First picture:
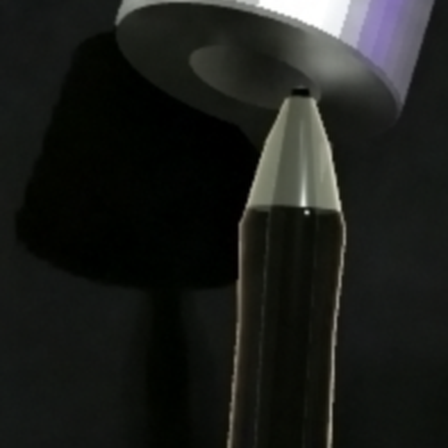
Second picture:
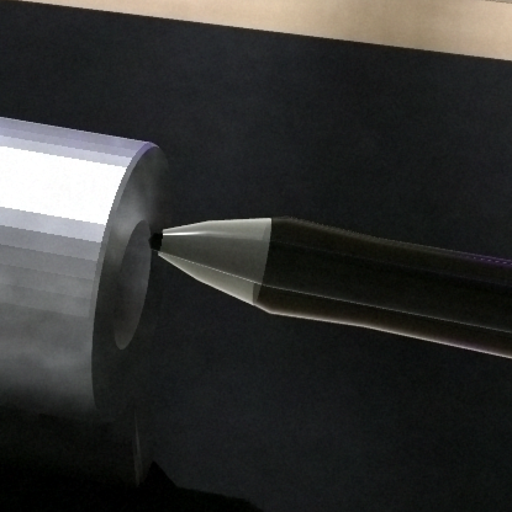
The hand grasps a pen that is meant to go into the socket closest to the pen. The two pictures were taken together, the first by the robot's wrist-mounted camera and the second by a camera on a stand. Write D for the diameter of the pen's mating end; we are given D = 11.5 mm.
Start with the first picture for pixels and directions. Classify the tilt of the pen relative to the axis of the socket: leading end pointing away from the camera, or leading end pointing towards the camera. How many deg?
towards, 10°

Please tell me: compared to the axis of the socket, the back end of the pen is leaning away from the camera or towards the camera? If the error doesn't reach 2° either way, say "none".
away
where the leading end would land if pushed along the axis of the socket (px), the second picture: [145, 240]
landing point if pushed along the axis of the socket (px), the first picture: [301, 83]
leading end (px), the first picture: [300, 85]

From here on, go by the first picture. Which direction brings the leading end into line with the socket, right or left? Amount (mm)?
left, 5.0 mm
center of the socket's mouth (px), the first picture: [254, 79]
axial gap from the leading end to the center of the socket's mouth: 0.3 mm
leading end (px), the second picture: [147, 240]
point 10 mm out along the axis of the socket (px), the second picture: [216, 299]
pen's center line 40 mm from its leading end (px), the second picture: [483, 303]
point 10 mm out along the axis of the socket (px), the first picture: [228, 162]
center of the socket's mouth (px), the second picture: [132, 284]

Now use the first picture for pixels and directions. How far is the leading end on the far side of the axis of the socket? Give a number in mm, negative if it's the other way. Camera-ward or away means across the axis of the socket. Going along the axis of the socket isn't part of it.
-3.1
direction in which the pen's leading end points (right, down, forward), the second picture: [-0.98, -0.19, -0.09]

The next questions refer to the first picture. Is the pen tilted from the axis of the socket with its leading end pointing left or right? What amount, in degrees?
left, 14°

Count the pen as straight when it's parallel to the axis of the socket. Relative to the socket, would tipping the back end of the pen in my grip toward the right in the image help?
No
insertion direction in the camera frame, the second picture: [-0.96, -0.17, 0.21]

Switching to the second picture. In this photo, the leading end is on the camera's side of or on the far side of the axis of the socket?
far side

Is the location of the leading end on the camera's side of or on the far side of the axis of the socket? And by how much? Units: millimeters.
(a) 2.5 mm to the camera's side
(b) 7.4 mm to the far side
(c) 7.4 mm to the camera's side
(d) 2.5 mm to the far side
d

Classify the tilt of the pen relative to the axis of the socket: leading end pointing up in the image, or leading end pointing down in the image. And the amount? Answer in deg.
up, 1°
